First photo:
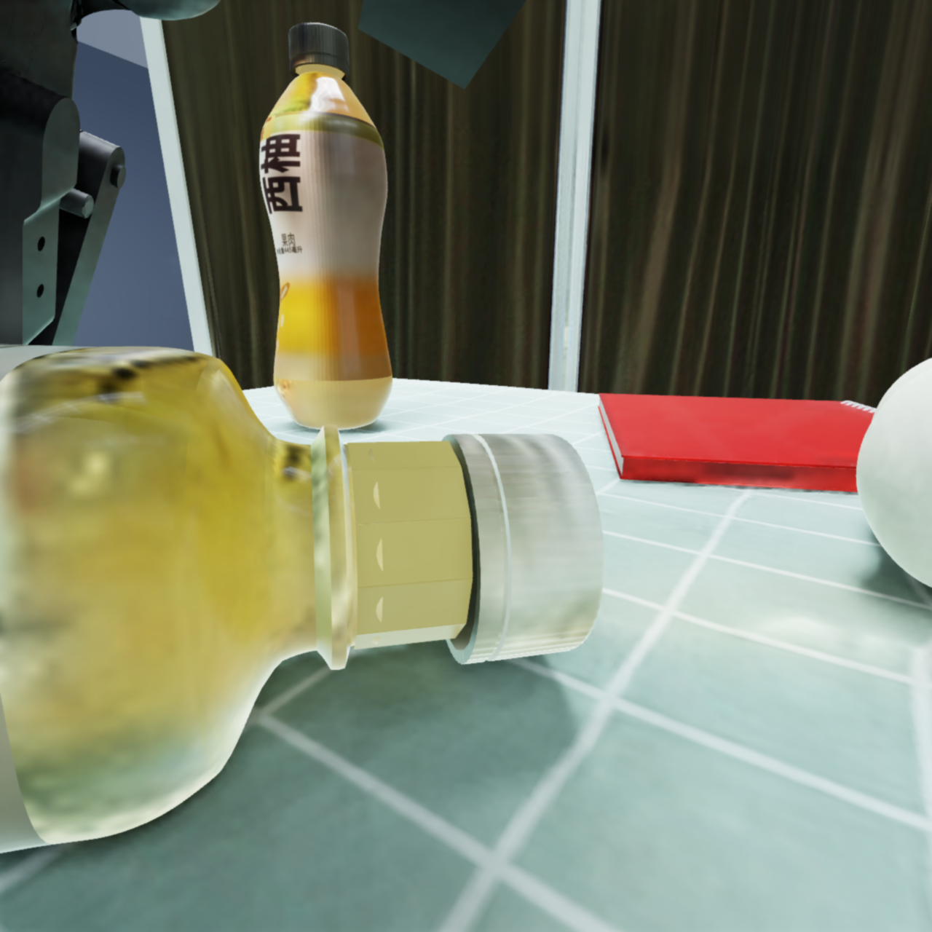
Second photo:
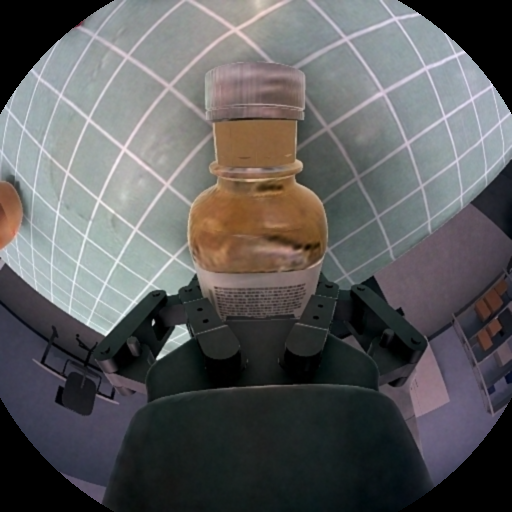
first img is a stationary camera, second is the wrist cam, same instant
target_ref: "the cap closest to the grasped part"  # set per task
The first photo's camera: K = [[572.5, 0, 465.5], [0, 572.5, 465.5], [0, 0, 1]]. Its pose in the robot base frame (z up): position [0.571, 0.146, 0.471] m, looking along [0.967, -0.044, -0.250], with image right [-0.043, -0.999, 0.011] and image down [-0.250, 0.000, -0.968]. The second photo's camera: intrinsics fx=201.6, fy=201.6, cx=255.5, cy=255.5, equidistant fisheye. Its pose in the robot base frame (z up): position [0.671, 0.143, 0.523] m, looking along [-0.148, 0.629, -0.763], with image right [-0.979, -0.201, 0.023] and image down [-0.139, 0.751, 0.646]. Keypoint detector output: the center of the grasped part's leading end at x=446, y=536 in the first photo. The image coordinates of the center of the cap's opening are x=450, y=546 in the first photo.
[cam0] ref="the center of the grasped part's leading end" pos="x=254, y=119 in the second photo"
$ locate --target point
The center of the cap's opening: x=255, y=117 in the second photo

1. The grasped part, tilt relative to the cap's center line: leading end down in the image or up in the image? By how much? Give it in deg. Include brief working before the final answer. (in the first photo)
Leading end at x=446, y=536
50 mm back along its center line: x=142, y=555
If it were straight, that would be at x=144, y=555
The difference has a component of 0.6 px down in the image
At about 6.26 px/mm, that's 0.6 / 6.26 = 0.1 mm
Its rear end leans asin(0.1 / 50) = 0° that way
Answer: 0°
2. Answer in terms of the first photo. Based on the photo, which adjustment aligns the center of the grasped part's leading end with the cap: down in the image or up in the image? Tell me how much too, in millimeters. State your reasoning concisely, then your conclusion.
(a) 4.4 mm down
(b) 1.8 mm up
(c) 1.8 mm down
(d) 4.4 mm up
Leading end at x=446, y=536, cap at x=450, y=546
Gap along the axis ≈ 0.9 mm
Pushed straight in, it lands at x=451, y=536
Its miss has a component of 10.0 px up in the image
Scale that way ≈ 5.48 px/mm
Offset = 10.0 / 5.48 = 1.8 mm
Answer: c
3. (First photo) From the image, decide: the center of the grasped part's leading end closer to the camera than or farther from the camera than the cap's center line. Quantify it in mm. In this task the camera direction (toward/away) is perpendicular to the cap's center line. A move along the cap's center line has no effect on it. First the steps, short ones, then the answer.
The first photo: leading end at x=446, y=536, cap at x=450, y=546
The second photo: leading end at x=254, y=119, cap at x=255, y=117
Let g be the gap along the axis, d the offset away from the first photo's camera, and s the offset downward in the first photo
s ≈ -1.8 mm
In the first photo it looks 0.8 mm out along the axis: 0.98 g + 0.21 d = 0.8
In the second photo it looks -0.1 mm across the axis (right is positive): -0.93 d + 0.36 s = -0.1
Solving: g = 0.9 mm, d = -0.6 mm
Answer: Closer, 0.6 mm
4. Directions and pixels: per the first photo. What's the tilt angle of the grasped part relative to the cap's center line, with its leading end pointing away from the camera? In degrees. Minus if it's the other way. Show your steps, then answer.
Leading end at x=446, y=536
50 mm back along its center line: x=142, y=555
If it were straight, that would be at x=144, y=555
The difference has a component of 2.3 px closer to the camera
At about 1.91 px/mm, that's 2.3 / 1.91 = 1.2 mm
Its rear end leans asin(1.2 / 50) = 1° that way, so its leading end points farther from the camera
Answer: +1
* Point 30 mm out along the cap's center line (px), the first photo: x=280, y=557
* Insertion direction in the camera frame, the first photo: [0.97, -0.03, 0.24]
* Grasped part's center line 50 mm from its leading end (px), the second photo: x=257, y=221
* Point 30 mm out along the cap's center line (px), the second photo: x=255, y=180
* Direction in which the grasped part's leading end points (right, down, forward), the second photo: [-0.02, -0.78, -0.62]
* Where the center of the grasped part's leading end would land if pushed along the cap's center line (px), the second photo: x=254, y=117
